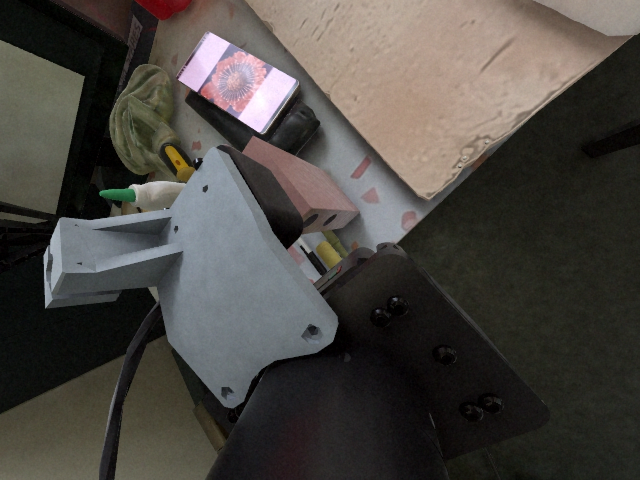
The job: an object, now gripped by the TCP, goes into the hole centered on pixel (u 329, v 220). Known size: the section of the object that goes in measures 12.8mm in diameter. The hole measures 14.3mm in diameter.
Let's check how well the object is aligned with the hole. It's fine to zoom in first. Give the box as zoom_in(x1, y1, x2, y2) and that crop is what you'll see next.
zoom_in(260, 190, 360, 290)
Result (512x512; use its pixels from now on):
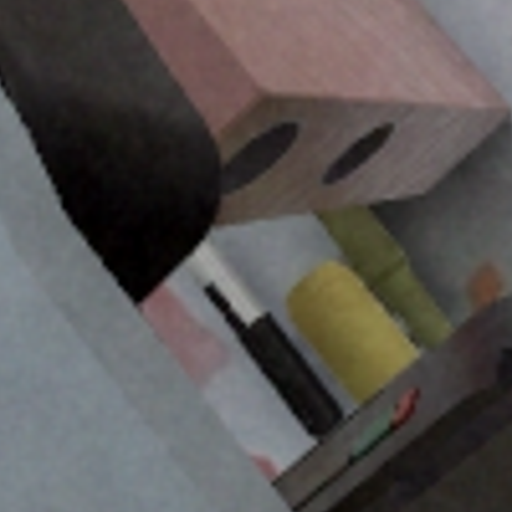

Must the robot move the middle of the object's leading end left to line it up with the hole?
No

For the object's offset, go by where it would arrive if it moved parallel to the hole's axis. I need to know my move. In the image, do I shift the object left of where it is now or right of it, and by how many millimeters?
Right of it, 18.6 mm

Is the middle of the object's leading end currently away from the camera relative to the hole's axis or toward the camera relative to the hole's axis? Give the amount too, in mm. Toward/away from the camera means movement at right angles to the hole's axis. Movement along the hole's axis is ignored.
Can't tell exactly from this view: somewhere between 4.0 mm toward and 10.0 mm away. A closer look or another angle would help.

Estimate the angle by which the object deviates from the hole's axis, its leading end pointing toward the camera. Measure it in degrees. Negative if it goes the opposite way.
-0.9

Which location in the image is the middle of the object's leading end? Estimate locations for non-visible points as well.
x=308, y=280

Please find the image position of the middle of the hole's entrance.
x=358, y=154

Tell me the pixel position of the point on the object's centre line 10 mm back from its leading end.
x=347, y=328

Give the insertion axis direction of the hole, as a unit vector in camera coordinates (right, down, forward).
[-0.61, -0.77, 0.20]

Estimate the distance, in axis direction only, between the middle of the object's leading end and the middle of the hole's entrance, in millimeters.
9.8

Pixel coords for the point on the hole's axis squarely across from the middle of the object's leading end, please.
x=397, y=202

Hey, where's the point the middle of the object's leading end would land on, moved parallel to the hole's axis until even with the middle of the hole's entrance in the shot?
x=271, y=233

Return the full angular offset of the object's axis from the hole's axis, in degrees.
1.3
